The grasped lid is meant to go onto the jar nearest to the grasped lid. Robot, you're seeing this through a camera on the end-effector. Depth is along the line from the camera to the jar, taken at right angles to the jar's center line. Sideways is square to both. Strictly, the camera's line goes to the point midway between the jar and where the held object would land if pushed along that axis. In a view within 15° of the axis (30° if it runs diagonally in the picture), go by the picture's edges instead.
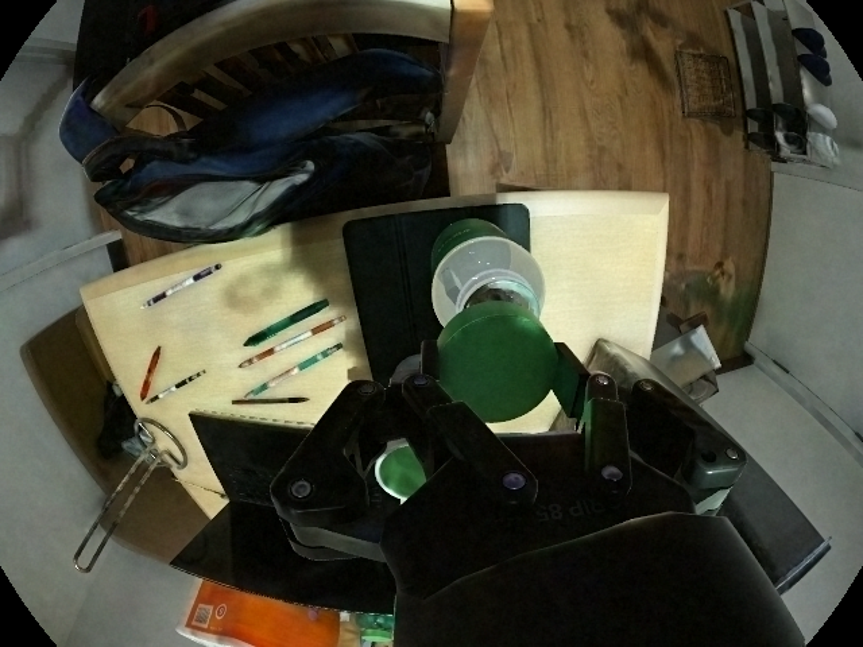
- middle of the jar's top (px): (501,319)
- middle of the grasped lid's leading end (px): (493,356)
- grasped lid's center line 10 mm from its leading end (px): (496,365)
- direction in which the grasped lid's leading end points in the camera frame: [0.01, -0.37, 0.93]
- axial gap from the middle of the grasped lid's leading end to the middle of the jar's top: 32.8 mm
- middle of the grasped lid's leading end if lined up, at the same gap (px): (514,345)
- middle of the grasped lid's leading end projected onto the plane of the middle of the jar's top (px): (483,328)
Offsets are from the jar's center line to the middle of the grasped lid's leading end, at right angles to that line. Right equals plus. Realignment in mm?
12.2 mm
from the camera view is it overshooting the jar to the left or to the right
to the left
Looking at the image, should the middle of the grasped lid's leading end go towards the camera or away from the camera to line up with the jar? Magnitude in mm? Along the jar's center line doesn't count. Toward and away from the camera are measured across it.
1.2 mm towards
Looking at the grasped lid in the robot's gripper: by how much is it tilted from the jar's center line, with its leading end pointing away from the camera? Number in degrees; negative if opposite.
3.5
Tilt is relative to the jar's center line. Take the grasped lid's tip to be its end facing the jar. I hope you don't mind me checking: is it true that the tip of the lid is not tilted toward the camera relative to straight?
Yes
